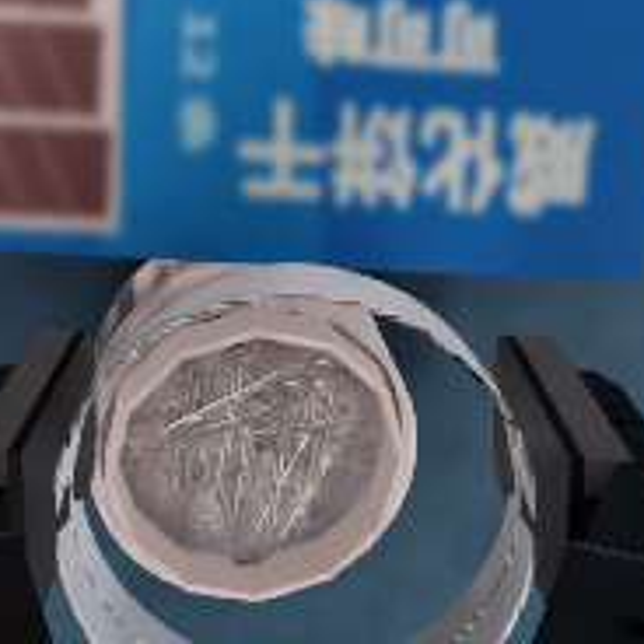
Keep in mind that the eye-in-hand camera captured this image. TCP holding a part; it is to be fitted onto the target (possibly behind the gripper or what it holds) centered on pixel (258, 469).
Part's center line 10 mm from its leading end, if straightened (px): [304, 518]
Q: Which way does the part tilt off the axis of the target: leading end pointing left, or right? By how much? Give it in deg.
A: 7 degrees right
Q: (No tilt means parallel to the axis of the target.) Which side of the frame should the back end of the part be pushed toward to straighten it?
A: Right
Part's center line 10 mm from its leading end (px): [293, 512]
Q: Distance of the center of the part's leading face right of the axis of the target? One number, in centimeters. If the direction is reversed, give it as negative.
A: 0.5
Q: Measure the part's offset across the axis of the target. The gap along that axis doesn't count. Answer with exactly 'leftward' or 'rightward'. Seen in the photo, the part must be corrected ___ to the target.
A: leftward
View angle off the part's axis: 28 degrees
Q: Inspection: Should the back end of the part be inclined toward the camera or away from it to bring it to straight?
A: The back end should be inclined 6° away from the camera.
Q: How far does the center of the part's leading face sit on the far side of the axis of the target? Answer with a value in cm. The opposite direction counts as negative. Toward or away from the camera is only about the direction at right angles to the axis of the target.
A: -2.1
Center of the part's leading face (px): [292, 471]
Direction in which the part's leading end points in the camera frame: [0.04, -0.15, 0.99]
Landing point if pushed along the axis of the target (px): [262, 353]
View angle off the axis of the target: 34 degrees
